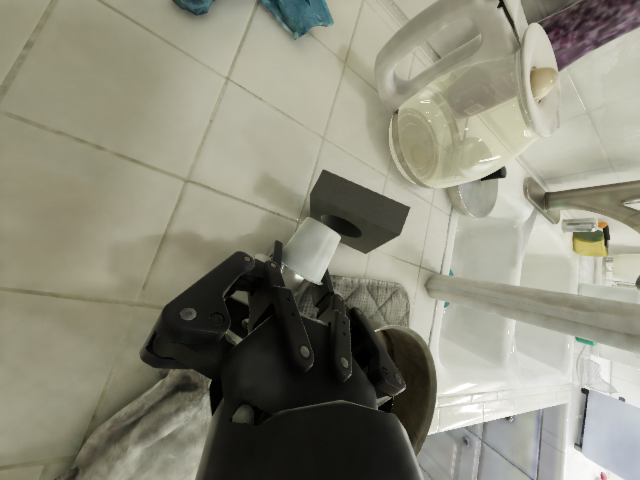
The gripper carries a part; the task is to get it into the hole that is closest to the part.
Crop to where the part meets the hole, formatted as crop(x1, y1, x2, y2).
crop(290, 180, 410, 300)
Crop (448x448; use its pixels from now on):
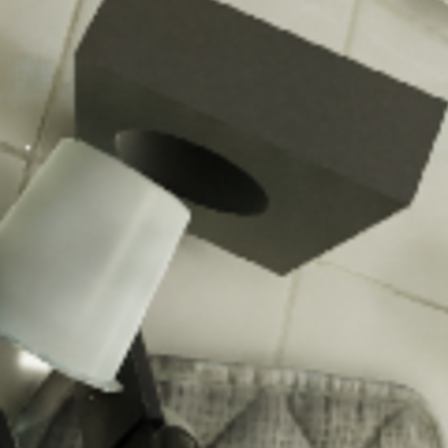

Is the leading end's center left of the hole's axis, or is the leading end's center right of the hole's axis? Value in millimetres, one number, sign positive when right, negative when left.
-13.6

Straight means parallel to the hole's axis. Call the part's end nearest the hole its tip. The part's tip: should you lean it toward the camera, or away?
away

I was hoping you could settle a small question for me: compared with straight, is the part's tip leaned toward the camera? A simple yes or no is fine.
Yes
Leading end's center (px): (127, 175)

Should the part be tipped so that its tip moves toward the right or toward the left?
Its tip should move toward the left.

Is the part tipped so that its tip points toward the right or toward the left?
Its tip points toward the right.
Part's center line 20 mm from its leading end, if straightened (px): (92, 248)
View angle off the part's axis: 84°
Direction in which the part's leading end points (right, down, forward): [0.51, -0.86, 0.04]

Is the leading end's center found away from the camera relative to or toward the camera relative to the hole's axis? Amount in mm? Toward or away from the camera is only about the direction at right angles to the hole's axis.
Unclear from this view: somewhere between 6.0 mm toward and 6.0 mm away. A closer look or another angle would help.
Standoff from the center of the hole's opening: 7.2 mm
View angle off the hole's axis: 71°
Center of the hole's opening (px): (189, 174)
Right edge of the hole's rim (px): (266, 210)
